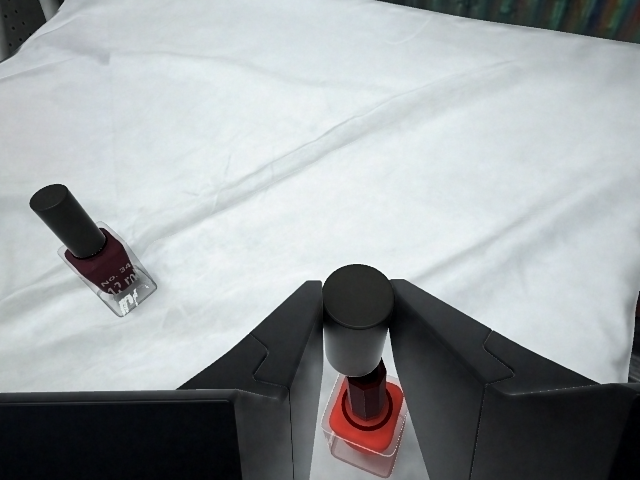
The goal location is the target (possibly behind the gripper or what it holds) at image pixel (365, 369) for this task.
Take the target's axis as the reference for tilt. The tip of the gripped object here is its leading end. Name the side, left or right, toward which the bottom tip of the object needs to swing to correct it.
right

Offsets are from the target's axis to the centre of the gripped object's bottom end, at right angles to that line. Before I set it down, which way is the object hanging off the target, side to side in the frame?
Left

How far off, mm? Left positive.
3 mm

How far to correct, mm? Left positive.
-3 mm

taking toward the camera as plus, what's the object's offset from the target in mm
-4 mm

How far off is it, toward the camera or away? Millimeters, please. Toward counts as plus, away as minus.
-4 mm

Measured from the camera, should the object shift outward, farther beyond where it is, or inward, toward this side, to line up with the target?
Inward

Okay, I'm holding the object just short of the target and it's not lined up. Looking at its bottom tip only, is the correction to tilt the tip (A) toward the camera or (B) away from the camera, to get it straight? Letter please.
A

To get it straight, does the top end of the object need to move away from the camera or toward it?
Away

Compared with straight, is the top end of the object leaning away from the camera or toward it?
Toward
